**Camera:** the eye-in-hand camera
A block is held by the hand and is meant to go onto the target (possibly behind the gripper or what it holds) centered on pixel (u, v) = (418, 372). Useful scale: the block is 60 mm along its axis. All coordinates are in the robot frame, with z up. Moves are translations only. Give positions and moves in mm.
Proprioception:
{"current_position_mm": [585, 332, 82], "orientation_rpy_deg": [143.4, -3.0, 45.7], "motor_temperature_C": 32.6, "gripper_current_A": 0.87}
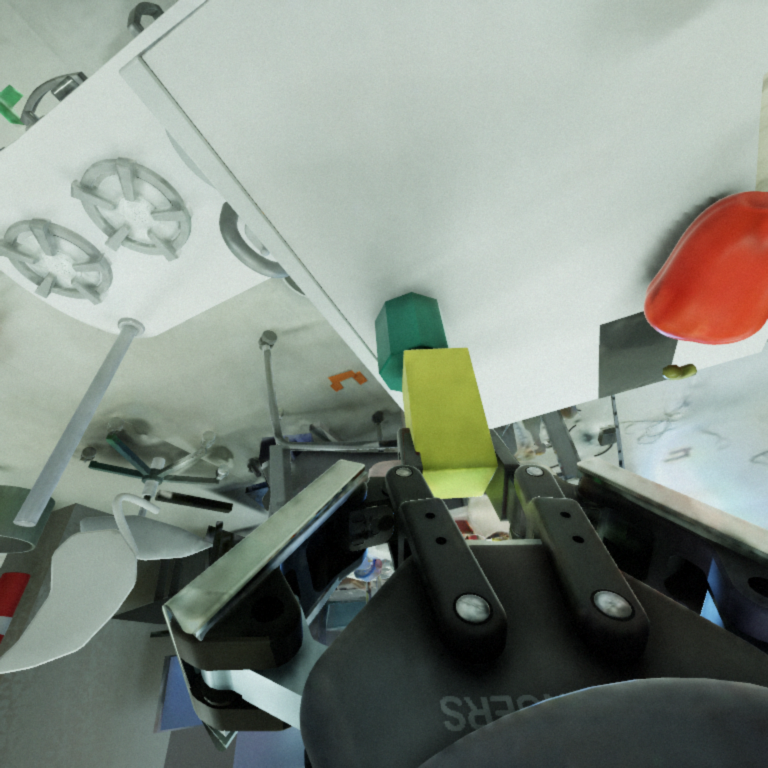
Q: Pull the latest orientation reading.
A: [143.4, -3.0, 45.7]
